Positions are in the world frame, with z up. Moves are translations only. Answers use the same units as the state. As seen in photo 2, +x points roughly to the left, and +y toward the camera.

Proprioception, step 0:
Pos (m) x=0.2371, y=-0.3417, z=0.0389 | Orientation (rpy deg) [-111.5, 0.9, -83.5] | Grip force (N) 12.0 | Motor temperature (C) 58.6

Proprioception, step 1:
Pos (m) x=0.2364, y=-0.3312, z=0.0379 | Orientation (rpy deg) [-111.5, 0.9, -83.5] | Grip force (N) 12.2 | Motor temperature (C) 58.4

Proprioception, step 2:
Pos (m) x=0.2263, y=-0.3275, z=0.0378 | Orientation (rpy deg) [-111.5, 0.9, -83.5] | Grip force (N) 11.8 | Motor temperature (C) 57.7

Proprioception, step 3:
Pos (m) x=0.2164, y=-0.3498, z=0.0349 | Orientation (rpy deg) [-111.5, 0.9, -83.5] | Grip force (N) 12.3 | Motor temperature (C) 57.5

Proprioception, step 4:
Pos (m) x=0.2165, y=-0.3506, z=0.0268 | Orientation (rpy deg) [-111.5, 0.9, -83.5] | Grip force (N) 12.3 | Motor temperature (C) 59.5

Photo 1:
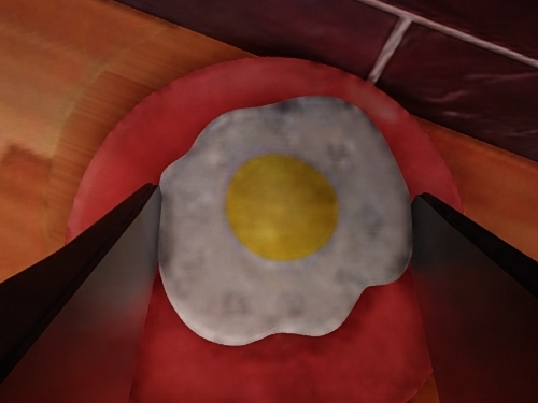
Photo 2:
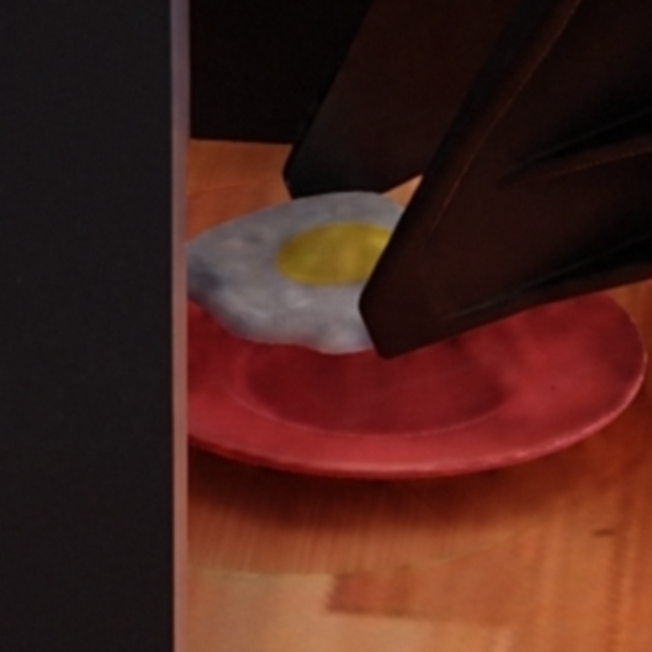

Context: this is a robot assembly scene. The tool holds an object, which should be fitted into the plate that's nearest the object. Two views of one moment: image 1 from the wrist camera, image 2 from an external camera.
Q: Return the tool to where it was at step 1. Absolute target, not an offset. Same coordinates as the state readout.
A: x=0.2364, y=-0.3312, z=0.0379
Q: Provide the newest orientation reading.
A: [-111.5, 0.9, -83.5]
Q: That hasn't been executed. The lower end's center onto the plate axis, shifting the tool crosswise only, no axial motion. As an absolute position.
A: x=0.2111, y=-0.3506, z=0.0268
